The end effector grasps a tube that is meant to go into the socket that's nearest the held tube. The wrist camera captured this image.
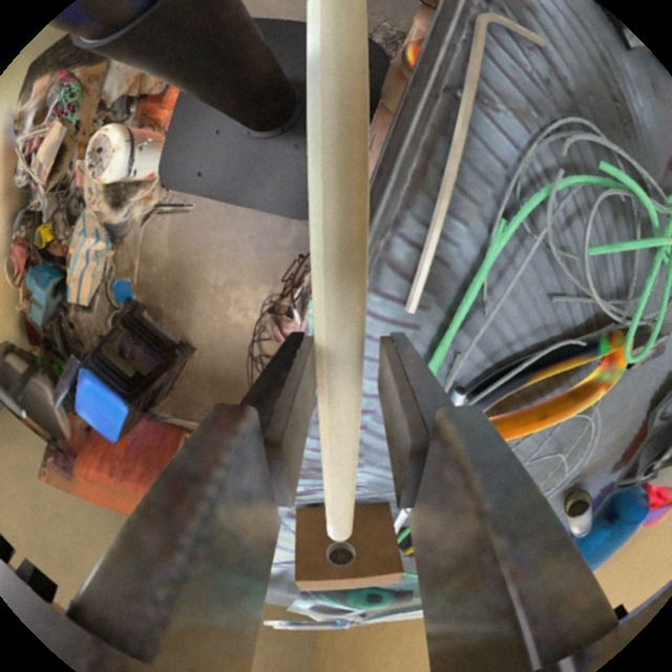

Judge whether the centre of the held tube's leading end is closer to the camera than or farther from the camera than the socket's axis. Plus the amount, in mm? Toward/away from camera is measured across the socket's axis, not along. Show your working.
Leading end at x=339, y=531, socket at x=340, y=553
Gap along the axis ≈ 57.8 mm
Pushed straight in, it lands at x=340, y=560
Its miss has a component of 6.5 px closer to the camera
Scale that way ≈ 1.12 px/mm
Offset = 6.5 / 1.12 = 5.8 mm
Answer: 5.8 mm closer
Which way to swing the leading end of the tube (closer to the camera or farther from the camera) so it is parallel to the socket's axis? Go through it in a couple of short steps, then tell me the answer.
If it were straight, the tube would be seen about 25° from end-on
It's seen about 23° from end-on
Its rear end leans 25 - 23 = 2° closer to the camera, so its leading end points farther from the camera
Answer: Closer
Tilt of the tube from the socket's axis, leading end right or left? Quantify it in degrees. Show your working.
Leading end at x=339, y=531
50 mm back along its center line: x=339, y=491
If it were straight, that would be at x=337, y=489
The difference has a component of 1.6 px right
At about 2.1 px/mm, that's 1.6 / 2.1 = 0.8 mm
Its rear end leans asin(0.8 / 50) = 1° that way, so its leading end points left
Answer: 1° left
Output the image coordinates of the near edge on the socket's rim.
x=341, y=565
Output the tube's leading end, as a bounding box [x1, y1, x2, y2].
[327, 520, 351, 541]
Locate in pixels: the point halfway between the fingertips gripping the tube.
x=347, y=361
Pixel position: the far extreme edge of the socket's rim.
x=340, y=542
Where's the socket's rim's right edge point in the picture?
x=354, y=553
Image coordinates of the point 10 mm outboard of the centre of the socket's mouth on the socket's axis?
x=340, y=549
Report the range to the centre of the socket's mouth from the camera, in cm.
24.6 cm
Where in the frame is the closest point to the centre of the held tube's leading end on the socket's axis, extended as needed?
x=339, y=523
